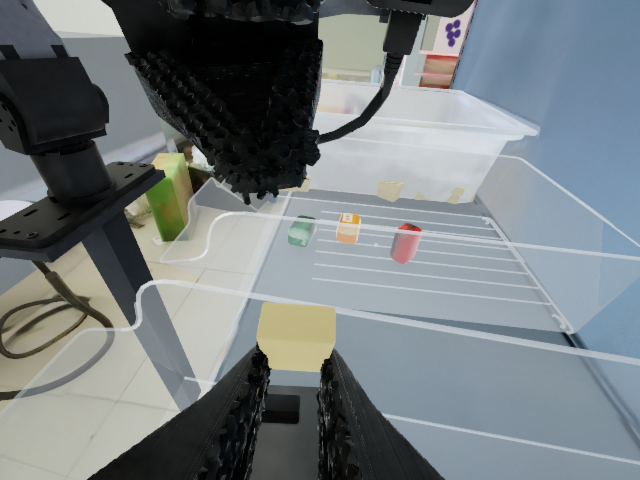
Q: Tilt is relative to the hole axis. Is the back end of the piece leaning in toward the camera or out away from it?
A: toward

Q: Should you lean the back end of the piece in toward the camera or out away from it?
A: away

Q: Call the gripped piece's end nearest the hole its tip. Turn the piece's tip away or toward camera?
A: toward

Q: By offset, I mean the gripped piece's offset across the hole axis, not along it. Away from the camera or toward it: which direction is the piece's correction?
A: Away from the camera.

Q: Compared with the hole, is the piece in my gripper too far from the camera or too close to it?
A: It's too close to the camera.

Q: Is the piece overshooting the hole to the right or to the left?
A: right

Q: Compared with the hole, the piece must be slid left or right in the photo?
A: Left

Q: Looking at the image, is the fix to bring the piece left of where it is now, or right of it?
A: The fix is to bring it left.
